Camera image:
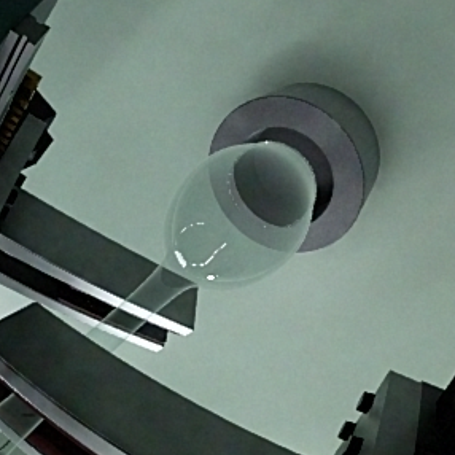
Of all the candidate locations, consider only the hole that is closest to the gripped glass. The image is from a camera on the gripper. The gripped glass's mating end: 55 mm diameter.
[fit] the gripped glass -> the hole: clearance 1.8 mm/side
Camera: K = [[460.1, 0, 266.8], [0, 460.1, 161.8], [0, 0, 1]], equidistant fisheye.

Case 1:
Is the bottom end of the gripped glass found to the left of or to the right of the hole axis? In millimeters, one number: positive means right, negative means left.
-3
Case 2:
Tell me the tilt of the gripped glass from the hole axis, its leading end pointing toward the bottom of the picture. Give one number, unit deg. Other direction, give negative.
7.4
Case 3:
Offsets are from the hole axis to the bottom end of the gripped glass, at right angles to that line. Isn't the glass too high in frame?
No
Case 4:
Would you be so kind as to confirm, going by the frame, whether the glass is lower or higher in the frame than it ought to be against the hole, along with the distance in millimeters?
Lower, 2 mm
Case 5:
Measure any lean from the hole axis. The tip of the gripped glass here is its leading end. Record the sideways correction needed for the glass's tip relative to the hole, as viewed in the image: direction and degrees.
Right, 6.9°
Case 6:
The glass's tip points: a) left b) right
a
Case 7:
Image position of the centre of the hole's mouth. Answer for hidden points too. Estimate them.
[281, 179]
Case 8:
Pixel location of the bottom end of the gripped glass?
[271, 186]
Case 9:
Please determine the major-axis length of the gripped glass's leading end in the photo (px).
92 px
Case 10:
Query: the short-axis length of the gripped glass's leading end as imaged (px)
86 px
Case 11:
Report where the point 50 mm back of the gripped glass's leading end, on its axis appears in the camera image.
[241, 213]
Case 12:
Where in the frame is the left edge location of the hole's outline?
[233, 172]
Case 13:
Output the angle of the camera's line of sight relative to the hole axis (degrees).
29.0 deg
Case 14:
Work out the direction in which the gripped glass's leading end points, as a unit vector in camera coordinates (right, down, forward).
[0.27, -0.18, 0.95]
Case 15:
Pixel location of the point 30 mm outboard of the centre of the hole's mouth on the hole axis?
[259, 199]
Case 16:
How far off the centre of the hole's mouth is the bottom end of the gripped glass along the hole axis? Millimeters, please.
8 mm
